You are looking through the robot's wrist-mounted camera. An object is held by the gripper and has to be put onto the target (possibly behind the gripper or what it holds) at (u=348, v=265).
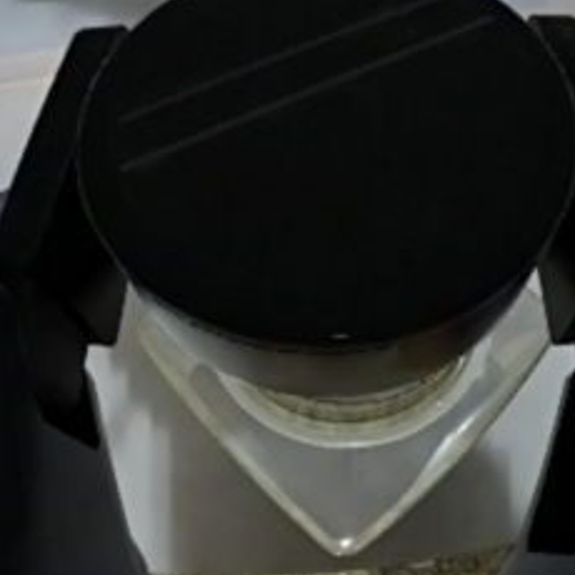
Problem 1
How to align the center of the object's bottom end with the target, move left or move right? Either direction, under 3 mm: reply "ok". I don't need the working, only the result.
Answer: ok
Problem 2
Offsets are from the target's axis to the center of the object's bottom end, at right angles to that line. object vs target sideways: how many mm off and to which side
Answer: 2.3 mm, left
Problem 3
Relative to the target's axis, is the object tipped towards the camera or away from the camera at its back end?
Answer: away
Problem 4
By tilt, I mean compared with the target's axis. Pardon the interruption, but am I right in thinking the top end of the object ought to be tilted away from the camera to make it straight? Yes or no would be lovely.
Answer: No
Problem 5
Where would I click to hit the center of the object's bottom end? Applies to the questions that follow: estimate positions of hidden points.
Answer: (330, 191)
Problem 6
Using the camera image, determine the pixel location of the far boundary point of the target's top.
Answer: (343, 144)
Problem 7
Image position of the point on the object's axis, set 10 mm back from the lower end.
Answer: (327, 143)
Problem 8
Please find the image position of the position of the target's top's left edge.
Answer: (201, 267)
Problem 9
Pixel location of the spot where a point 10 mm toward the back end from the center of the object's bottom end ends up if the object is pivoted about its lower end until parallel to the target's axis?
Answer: (327, 147)
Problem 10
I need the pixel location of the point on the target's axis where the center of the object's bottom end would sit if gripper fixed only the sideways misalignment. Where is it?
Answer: (348, 191)
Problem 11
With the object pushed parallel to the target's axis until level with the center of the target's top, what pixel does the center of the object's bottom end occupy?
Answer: (334, 266)
